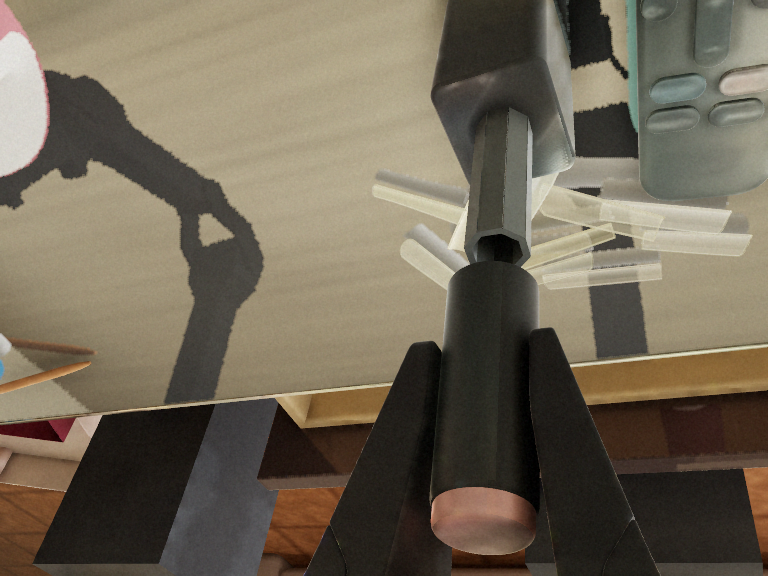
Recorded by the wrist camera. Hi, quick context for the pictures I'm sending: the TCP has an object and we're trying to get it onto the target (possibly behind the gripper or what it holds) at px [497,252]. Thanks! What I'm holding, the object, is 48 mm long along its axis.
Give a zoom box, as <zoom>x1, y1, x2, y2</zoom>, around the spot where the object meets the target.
<zoom>358, 150, 768, 560</zoom>
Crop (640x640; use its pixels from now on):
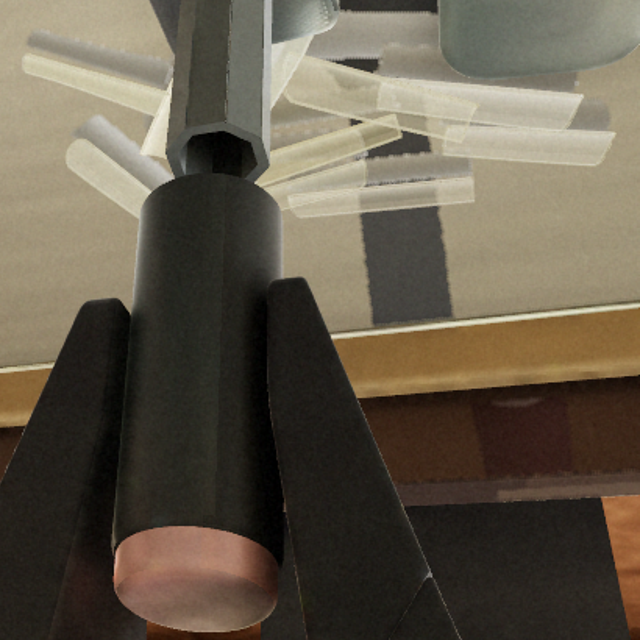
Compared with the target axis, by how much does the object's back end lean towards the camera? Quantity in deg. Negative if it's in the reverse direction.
-1
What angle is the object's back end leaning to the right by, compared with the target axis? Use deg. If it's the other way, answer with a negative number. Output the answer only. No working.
1
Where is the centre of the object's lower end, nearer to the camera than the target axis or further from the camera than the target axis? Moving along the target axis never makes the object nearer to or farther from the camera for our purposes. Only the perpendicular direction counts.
Further
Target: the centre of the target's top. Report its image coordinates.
(217, 159)
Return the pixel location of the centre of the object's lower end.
(210, 221)
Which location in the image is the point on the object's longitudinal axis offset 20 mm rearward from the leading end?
(204, 359)
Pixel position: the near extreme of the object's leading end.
(213, 172)
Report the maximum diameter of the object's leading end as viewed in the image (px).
143
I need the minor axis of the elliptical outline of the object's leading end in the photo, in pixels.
93
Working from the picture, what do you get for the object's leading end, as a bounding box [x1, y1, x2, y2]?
[139, 173, 282, 266]
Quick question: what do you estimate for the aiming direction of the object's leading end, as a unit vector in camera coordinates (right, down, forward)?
[0.13, -0.75, 0.65]
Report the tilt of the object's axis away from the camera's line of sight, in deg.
49
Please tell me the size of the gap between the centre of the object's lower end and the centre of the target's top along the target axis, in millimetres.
8.4
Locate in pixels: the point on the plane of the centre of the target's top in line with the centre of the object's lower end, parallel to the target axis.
(213, 171)
